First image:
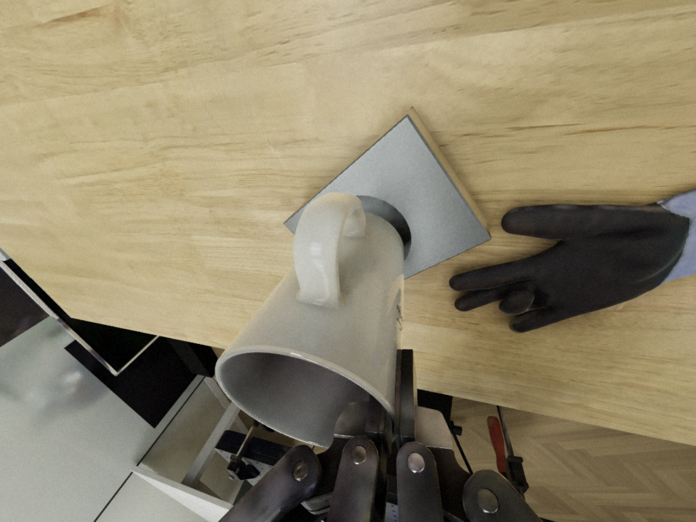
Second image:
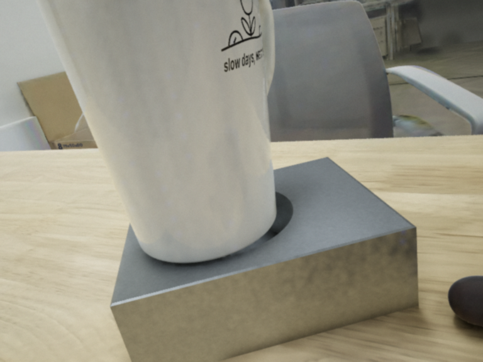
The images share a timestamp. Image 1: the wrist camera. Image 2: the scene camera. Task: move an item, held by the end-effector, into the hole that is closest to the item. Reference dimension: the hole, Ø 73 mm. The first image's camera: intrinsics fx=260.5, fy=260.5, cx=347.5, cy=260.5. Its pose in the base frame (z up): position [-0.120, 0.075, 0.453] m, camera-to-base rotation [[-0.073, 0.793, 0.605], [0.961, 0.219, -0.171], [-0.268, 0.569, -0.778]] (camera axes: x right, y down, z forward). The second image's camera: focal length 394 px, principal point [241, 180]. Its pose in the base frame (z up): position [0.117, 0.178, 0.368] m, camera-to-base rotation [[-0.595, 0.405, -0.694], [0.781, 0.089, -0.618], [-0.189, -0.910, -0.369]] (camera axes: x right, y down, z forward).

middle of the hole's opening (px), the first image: [364, 239]
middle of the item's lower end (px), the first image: [361, 248]
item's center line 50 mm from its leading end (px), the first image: [346, 289]
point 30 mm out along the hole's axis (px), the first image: [355, 260]
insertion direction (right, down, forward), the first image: [0.27, -0.57, 0.78]
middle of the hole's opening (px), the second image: [221, 218]
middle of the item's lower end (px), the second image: [208, 223]
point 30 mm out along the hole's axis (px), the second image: [209, 164]
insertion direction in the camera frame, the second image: [0.19, 0.91, 0.37]
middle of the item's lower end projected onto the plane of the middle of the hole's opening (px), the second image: [209, 226]
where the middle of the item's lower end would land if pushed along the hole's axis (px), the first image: [361, 247]

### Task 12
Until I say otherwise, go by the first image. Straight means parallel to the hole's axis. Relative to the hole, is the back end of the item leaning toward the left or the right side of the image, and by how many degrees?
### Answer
Toward the right side, 2 degrees

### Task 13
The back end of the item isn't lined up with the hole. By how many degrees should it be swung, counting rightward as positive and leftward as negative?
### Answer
-2°

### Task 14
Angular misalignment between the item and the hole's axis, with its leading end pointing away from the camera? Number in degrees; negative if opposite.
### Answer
-1

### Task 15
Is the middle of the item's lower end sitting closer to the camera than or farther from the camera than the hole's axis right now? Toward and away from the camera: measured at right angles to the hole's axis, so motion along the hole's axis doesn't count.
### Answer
farther

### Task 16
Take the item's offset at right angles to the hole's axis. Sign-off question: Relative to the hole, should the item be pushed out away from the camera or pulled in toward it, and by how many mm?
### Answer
In toward the camera, 8.6 mm

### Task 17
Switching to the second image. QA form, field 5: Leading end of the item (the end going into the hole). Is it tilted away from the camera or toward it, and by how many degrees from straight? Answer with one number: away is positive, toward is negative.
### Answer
2°

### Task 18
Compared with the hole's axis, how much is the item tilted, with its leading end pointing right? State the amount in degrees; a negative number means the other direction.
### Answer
0

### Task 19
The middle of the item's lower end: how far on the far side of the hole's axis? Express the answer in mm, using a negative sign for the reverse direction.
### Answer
-4.9
